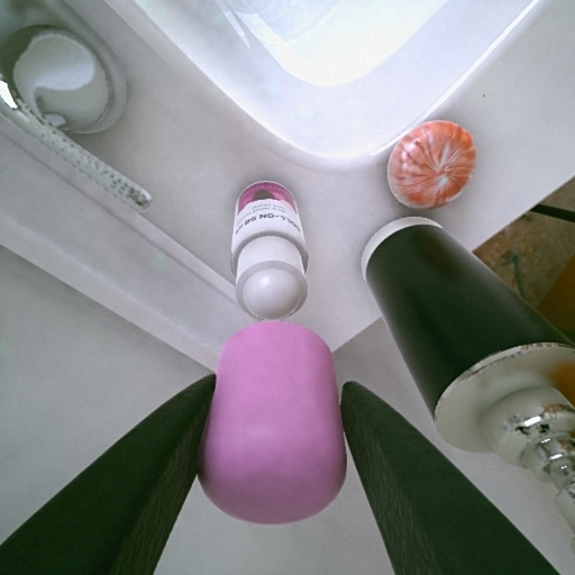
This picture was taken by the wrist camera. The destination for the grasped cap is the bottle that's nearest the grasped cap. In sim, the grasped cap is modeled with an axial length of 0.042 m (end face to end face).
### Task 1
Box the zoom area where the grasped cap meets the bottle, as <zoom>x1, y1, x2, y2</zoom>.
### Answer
<zoom>180, 240, 410, 470</zoom>
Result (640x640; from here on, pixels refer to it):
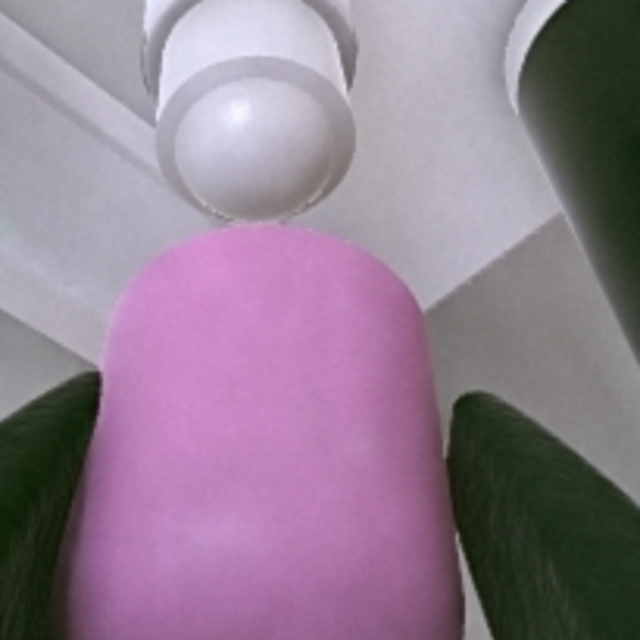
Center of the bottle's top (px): (259, 188)
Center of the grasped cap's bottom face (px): (268, 349)
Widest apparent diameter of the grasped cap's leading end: 319 px
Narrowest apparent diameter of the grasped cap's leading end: 233 px
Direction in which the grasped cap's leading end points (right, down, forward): [0.00, -0.53, 0.85]
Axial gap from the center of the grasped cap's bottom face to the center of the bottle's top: 31 mm
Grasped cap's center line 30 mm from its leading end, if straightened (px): (284, 594)
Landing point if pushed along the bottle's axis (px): (257, 191)

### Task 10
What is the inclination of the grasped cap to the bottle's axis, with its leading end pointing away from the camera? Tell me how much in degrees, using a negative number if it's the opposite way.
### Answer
+1

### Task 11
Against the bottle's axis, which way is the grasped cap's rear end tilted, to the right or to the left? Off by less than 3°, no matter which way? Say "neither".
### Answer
Left

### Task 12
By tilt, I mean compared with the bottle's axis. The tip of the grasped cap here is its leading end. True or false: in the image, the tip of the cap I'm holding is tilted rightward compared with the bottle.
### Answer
True
